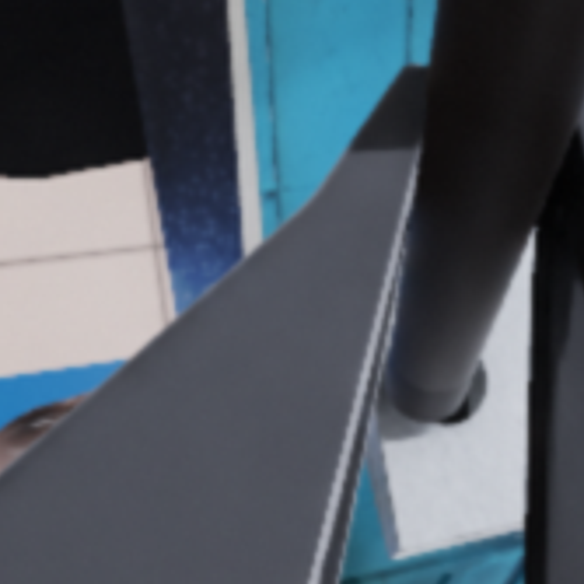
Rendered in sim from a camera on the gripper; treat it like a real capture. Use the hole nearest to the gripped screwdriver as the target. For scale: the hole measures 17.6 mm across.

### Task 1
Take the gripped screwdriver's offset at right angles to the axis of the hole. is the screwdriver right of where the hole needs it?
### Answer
no
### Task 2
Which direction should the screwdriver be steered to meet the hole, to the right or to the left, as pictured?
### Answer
It should be steered to the right.
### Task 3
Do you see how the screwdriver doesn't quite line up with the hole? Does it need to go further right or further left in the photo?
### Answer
It needs to go further right.
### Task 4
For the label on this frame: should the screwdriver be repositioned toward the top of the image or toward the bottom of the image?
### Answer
Top
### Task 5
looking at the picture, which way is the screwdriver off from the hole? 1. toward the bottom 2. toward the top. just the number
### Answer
1
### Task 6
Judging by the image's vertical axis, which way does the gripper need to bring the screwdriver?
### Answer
Up
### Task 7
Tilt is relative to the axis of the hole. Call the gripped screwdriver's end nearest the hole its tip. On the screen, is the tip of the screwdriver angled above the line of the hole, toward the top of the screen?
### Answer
No
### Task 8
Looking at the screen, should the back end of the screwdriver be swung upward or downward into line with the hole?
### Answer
downward
